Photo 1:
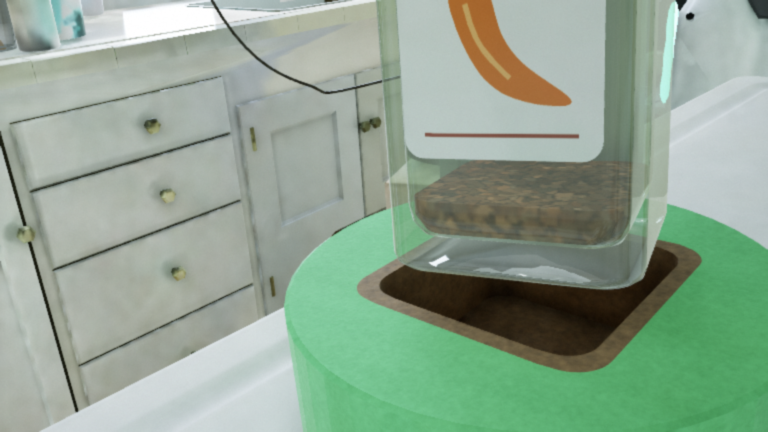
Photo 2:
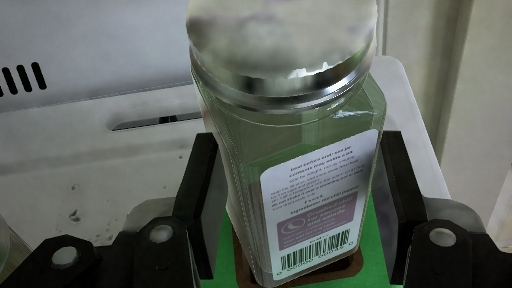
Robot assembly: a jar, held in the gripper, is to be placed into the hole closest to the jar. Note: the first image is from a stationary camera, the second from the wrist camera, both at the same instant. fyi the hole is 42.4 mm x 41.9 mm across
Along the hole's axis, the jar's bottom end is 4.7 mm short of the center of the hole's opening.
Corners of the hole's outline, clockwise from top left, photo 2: [236, 194], [332, 177], [356, 267], [245, 286]
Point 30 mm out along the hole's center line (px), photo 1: [528, 110]
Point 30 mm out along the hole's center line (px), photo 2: [283, 184]
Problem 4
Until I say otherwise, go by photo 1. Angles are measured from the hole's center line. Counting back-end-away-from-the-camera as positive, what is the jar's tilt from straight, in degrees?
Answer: 7 degrees
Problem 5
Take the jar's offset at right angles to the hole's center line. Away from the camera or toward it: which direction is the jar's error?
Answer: Away from the camera.
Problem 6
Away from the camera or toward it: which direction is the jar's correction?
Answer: Toward the camera.
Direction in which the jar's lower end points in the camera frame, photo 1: [0.07, 0.96, 0.27]
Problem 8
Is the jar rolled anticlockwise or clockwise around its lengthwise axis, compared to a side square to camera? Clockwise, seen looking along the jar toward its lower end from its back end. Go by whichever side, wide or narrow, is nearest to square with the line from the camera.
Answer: Clockwise
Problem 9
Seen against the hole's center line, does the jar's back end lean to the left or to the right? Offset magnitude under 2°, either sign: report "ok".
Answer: ok
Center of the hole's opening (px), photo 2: [292, 228]
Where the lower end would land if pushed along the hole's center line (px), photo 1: [536, 267]
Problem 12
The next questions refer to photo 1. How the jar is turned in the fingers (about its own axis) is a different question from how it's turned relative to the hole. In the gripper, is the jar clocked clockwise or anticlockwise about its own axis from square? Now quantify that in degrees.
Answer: 24° anticlockwise
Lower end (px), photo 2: [290, 226]
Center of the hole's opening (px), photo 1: [528, 270]
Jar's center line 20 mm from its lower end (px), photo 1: [534, 135]
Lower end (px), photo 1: [536, 244]
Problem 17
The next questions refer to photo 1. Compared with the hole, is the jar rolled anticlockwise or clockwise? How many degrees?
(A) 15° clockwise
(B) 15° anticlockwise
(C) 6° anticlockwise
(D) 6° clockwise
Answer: B
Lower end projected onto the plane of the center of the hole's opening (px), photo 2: [291, 233]
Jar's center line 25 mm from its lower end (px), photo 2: [288, 194]
